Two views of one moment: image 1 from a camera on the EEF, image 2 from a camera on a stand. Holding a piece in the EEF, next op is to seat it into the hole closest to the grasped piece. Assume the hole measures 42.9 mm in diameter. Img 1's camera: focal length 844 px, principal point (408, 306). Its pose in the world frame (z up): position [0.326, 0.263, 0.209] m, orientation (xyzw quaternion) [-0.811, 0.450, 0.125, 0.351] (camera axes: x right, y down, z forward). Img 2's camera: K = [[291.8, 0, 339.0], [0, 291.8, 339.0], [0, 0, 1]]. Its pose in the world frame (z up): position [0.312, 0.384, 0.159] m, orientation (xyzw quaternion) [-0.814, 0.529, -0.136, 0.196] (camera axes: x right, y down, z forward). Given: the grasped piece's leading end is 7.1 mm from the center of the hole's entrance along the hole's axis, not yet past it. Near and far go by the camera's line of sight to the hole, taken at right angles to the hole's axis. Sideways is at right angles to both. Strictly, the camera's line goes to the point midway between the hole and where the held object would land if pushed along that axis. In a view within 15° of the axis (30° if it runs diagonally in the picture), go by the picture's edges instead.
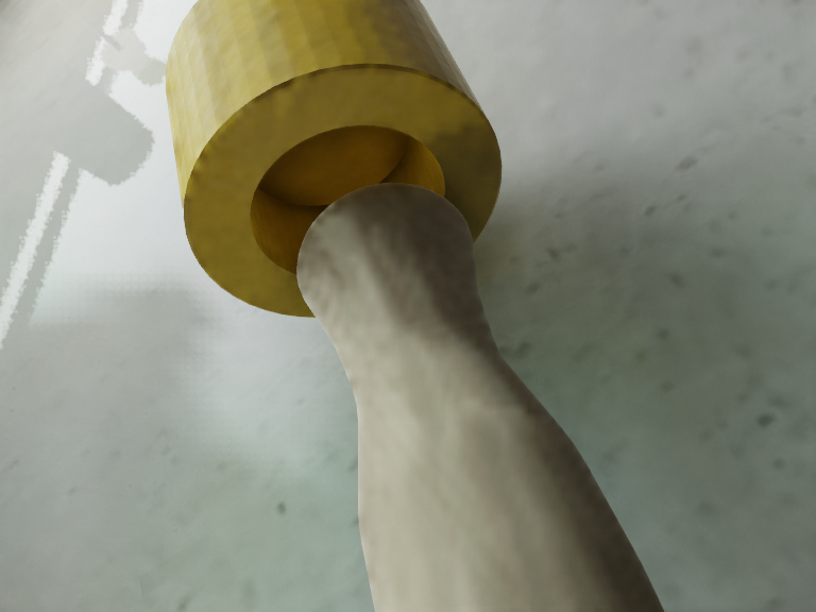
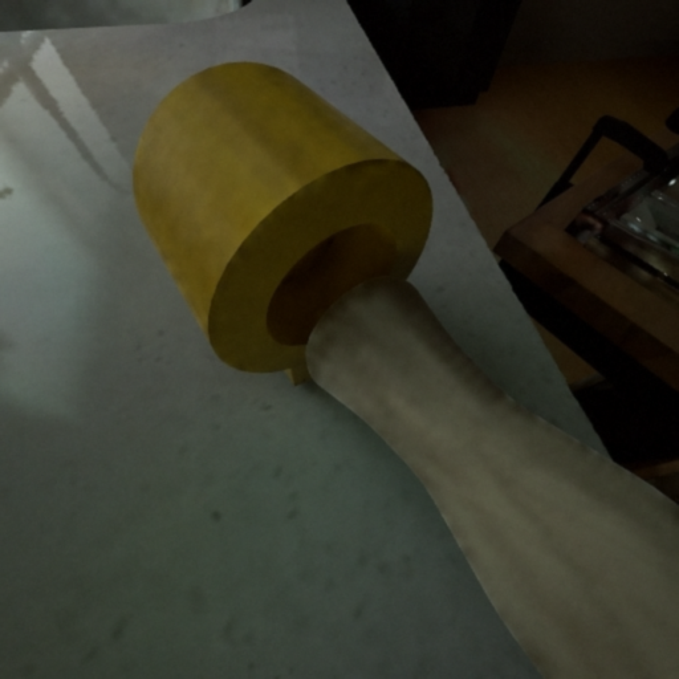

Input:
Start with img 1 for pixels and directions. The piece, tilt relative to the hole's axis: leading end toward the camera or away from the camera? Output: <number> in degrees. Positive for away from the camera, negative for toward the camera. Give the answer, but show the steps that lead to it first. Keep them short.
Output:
If it were straight, the piece would be seen about 45° from end-on
It's seen about 40° from end-on
Its back end leans 45 - 40 = 5° toward the camera, so its leading end points away from the camera
So: 5

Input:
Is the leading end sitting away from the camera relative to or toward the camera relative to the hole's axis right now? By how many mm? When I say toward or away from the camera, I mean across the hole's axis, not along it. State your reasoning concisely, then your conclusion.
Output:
Img 1: leading end at (379, 245), hole at (349, 208)
Img 2: leading end at (352, 323), hole at (336, 293)
Let g be the gap along the axis, d the offset away from img 1's camera, and s the offset to the right in img 1
s ≈ 3.5 mm
In img 1 it looks 9.6 mm out along the axis: 0.67 g + 0.74 d - 0.01 s = 9.6
In img 2 it looks -2.1 mm across the axis (right is positive): -0.69 d + 0.72 s = -2.1
Solving: g = 7.0 mm, d = 6.7 mm
So: away, 6.7 mm
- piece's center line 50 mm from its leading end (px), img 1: (443, 419)
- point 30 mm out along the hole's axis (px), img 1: (383, 308)
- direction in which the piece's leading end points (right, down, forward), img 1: [-0.25, -0.66, 0.71]
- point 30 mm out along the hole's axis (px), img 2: (407, 376)
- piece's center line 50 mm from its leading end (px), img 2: (495, 470)
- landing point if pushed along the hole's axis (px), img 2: (338, 306)
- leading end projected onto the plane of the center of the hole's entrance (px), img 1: (372, 224)

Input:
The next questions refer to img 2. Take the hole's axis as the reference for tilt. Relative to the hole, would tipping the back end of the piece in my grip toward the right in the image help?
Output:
No

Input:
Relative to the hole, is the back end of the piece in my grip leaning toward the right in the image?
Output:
Yes
